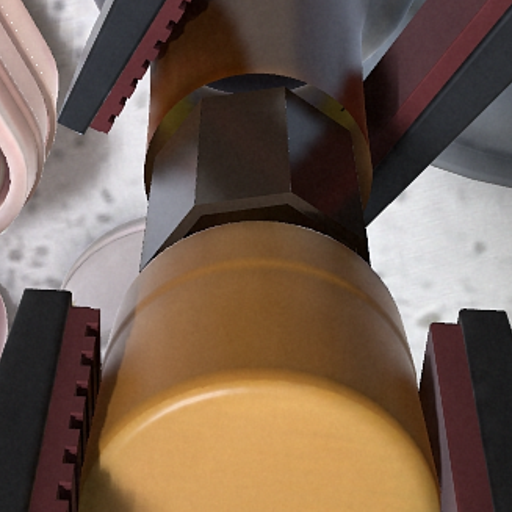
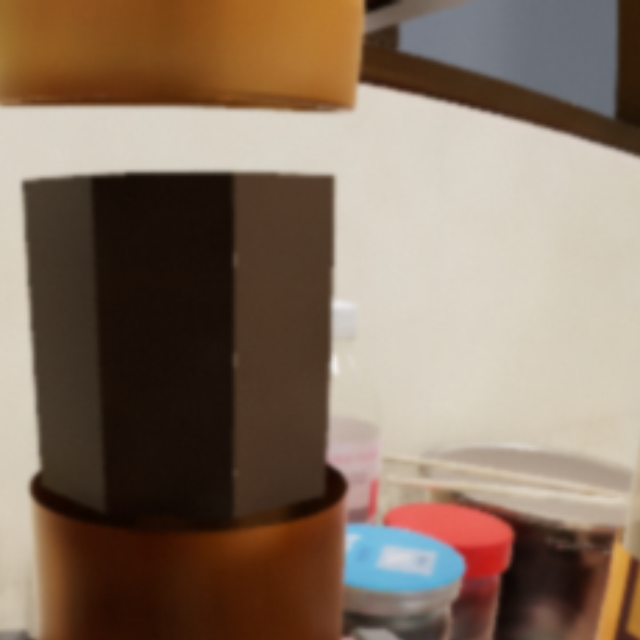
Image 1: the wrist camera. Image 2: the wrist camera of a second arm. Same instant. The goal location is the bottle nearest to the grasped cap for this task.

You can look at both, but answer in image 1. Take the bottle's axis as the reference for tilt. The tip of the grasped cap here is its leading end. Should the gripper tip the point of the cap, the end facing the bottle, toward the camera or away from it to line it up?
Toward the camera
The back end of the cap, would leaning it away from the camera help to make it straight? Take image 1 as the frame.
Yes
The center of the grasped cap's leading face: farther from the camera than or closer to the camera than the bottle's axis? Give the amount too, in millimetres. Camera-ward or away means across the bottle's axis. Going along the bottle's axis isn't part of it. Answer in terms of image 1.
Farther, 2.5 mm
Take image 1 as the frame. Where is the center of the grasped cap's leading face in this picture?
(258,351)
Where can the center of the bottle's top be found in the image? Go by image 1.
(259,298)
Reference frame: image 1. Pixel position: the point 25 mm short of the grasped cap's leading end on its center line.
(258,489)
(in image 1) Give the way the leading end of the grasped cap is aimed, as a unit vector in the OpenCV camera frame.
[0.00, -0.40, 0.92]
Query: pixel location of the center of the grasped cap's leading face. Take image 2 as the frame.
(170,102)
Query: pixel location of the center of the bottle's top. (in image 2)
(183,172)
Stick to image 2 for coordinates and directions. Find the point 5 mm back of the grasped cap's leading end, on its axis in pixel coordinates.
(170,51)
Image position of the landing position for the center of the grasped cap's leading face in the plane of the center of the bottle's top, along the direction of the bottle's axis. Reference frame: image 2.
(171,173)
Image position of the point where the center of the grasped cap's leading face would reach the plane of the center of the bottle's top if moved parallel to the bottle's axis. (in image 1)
(257,317)
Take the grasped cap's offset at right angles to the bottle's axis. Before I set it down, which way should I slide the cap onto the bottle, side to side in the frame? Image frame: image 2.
Right
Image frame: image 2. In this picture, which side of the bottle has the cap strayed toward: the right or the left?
It has strayed toward the left.
